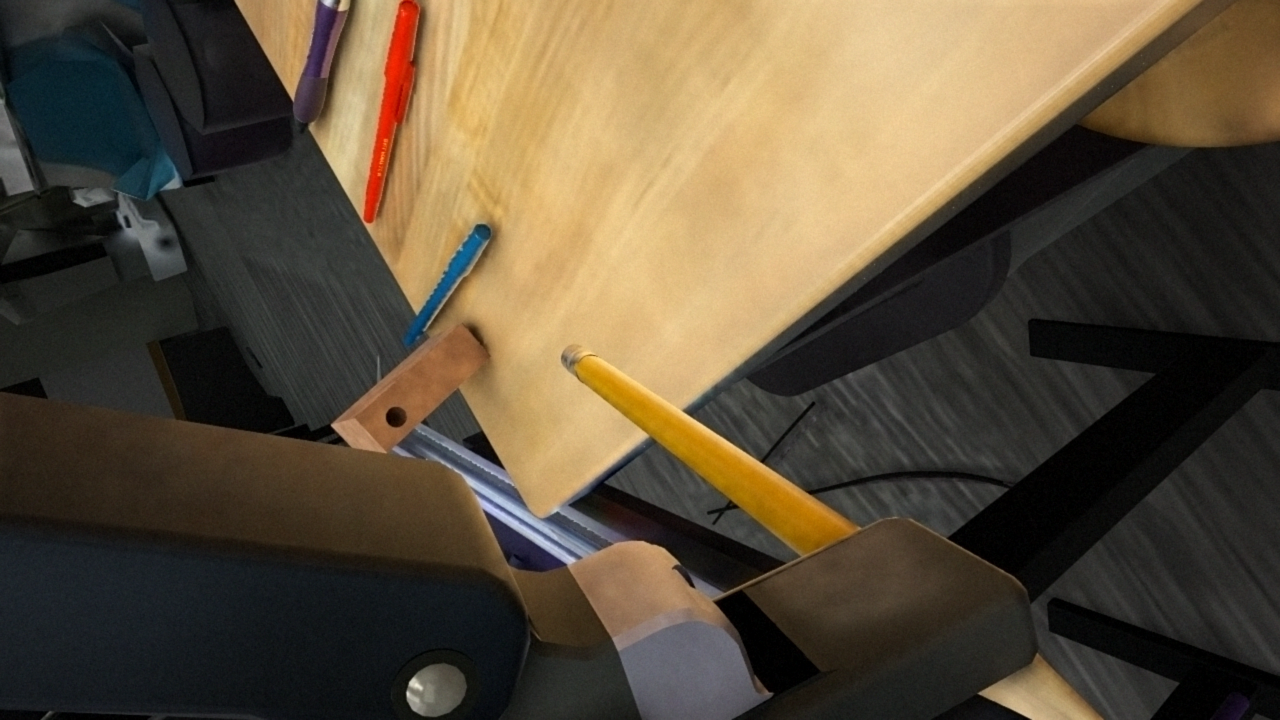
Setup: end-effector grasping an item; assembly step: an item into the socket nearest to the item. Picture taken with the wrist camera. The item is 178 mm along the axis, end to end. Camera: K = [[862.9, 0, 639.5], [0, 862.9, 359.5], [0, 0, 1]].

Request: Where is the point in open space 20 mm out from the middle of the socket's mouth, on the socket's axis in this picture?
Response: [409, 414]
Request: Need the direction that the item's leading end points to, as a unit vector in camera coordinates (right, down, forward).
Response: [-0.33, -0.19, 0.93]
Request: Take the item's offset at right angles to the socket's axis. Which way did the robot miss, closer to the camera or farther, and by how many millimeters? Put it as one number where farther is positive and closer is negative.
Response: -1.2 mm
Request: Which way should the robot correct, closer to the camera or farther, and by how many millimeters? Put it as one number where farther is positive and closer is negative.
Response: +1.2 mm
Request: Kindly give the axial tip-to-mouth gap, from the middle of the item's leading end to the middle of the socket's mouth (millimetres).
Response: 180.3
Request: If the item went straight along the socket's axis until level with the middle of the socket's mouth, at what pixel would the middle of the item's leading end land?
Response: [391, 408]
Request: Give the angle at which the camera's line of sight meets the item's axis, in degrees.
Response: 18.5
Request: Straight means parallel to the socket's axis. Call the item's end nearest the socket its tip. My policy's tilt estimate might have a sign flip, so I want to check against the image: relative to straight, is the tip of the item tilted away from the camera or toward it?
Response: The tip is tilted away from the camera.
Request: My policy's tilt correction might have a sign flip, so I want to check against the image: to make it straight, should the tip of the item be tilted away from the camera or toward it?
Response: The tip should be tilted toward the camera.
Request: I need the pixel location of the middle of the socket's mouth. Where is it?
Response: [396, 417]
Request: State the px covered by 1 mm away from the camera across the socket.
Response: 2.2
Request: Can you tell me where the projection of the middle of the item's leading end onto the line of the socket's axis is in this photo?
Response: [582, 372]
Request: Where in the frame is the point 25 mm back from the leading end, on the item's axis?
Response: [601, 377]
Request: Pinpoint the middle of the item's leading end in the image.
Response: [575, 358]
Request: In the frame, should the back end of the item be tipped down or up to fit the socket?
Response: up
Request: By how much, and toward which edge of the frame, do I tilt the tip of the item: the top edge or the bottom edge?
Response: 14.6° toward the bottom edge
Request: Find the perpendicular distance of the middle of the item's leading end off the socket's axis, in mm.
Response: 4.4
